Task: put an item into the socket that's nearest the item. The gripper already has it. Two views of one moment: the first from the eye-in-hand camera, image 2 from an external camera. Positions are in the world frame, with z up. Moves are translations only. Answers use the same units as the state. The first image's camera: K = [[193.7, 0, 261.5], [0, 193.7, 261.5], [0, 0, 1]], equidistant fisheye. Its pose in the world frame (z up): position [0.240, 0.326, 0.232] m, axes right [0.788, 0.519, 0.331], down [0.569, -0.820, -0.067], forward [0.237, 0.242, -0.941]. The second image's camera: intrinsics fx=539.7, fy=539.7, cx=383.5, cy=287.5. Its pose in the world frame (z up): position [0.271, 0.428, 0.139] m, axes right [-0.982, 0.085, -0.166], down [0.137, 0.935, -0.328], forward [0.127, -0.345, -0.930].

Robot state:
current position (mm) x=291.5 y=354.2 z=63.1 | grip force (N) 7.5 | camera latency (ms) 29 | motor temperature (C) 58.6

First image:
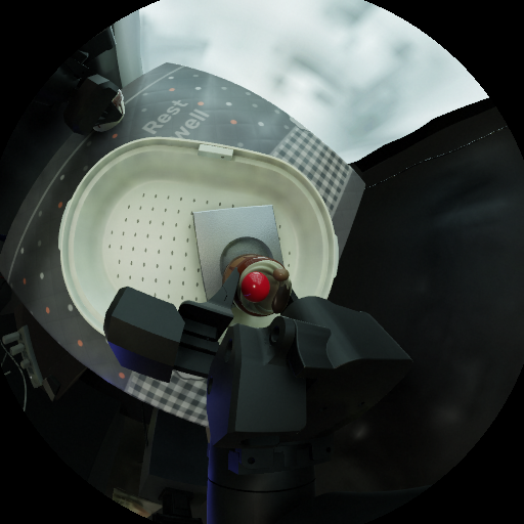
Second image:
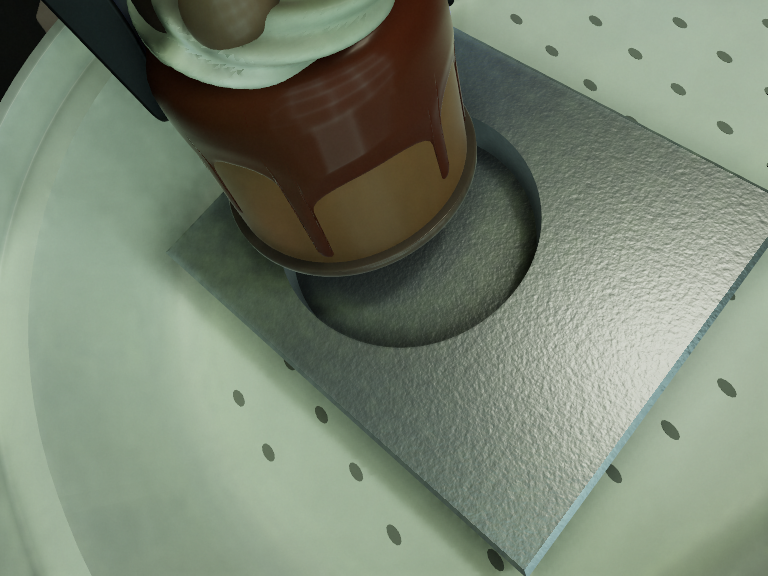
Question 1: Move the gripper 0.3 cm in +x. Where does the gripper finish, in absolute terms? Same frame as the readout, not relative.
x=294.5 y=354.2 z=63.1
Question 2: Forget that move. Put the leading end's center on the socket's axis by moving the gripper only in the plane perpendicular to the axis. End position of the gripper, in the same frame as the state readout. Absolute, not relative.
x=279.8 y=368.8 z=63.1
